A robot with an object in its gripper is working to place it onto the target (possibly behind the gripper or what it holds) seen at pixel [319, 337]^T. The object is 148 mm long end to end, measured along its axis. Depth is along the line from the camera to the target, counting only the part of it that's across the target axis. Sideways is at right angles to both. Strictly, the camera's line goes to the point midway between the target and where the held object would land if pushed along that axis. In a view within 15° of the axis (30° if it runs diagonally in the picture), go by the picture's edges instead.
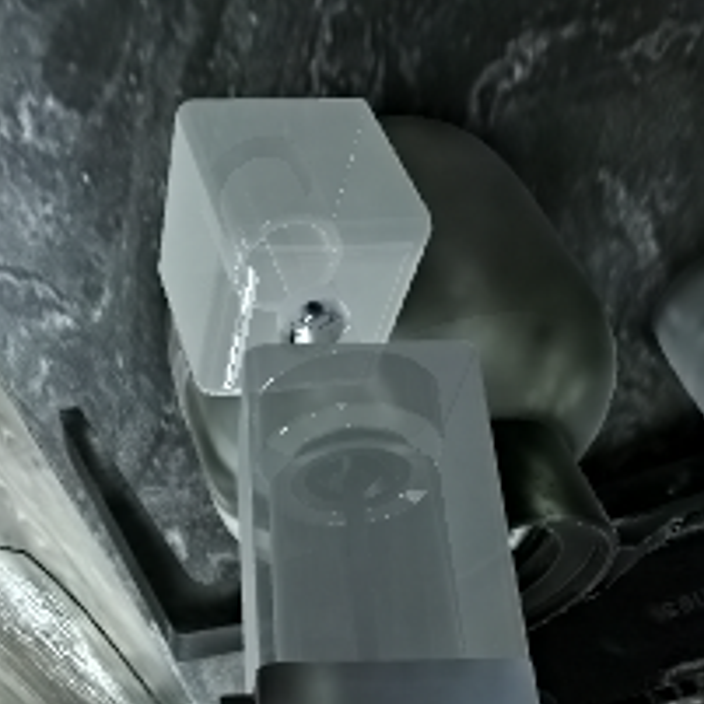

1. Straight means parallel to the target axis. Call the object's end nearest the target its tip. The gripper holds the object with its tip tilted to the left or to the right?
The tip is tilted to the right.

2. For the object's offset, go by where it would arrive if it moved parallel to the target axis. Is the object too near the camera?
No

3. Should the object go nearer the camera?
Yes
